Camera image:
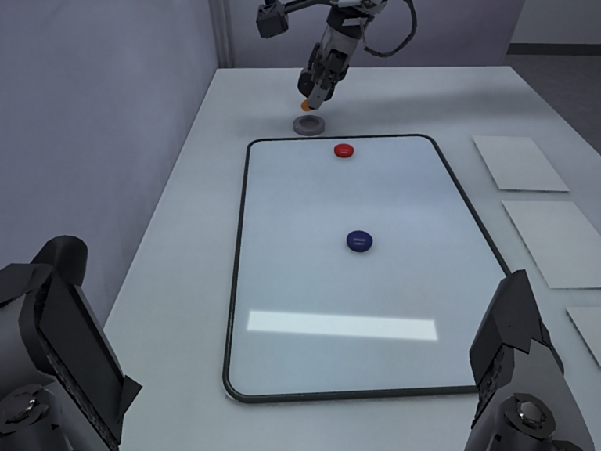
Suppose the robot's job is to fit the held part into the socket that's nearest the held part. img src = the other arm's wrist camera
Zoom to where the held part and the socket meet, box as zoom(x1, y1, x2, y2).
zoom(260, 60, 360, 160)
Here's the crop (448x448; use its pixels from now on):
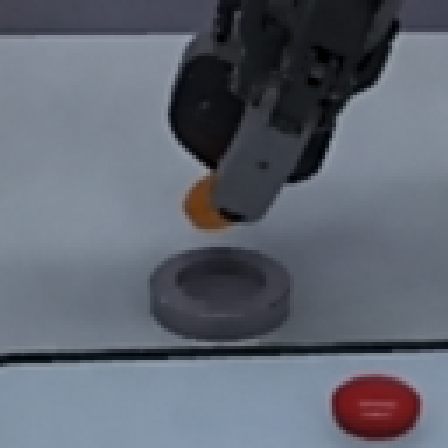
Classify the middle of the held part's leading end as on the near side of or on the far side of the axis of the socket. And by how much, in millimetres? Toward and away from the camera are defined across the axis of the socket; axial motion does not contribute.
Unclear from this view: somewhere between 2 mm to the near side and 10 mm to the far side. A closer look or another angle would help.
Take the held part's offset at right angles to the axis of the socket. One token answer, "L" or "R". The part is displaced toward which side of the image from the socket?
R
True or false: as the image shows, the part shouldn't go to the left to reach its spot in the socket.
False
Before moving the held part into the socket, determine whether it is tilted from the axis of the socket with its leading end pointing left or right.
Right
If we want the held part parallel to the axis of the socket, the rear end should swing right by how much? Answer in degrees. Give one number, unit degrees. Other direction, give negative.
21
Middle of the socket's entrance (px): (220, 279)
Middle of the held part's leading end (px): (228, 207)
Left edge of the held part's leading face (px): (190, 220)
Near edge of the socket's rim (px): (220, 302)
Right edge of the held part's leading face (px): (266, 194)
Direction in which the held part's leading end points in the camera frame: [0.36, 0.68, 0.64]
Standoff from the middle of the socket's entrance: 28 mm
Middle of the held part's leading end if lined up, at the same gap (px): (221, 207)
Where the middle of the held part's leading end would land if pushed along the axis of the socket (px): (227, 280)
